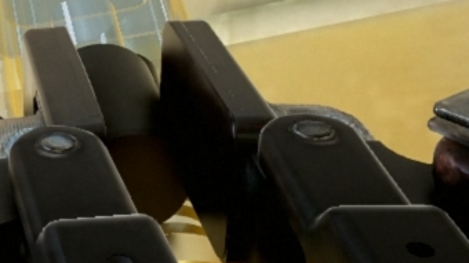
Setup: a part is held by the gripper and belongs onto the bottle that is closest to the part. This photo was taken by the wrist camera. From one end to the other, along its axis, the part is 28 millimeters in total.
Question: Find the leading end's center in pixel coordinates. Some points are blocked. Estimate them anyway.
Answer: [98, 91]
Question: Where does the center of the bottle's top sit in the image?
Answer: [93, 62]
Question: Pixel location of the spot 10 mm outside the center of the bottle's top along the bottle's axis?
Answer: [102, 104]
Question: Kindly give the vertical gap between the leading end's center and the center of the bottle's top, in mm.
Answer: 9 mm
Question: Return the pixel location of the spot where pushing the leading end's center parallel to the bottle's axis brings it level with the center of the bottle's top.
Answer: [89, 54]
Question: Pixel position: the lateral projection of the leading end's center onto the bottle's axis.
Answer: [101, 99]
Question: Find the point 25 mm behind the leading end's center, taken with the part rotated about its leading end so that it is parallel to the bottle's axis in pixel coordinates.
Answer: [125, 210]
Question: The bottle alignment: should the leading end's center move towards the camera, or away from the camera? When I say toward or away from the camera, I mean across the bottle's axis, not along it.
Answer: away
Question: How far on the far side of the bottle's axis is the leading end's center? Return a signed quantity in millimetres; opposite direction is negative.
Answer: -2
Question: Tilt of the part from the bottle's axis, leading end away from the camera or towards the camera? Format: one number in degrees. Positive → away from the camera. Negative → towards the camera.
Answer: 17
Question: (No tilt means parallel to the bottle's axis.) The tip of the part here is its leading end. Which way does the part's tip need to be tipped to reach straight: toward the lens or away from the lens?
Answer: Toward the lens, by 17°.
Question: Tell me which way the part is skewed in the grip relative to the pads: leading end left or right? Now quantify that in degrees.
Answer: 0 degrees
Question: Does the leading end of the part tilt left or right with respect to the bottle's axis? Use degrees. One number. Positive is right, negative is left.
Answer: -4
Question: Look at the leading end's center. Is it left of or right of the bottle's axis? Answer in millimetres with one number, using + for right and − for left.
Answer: 0
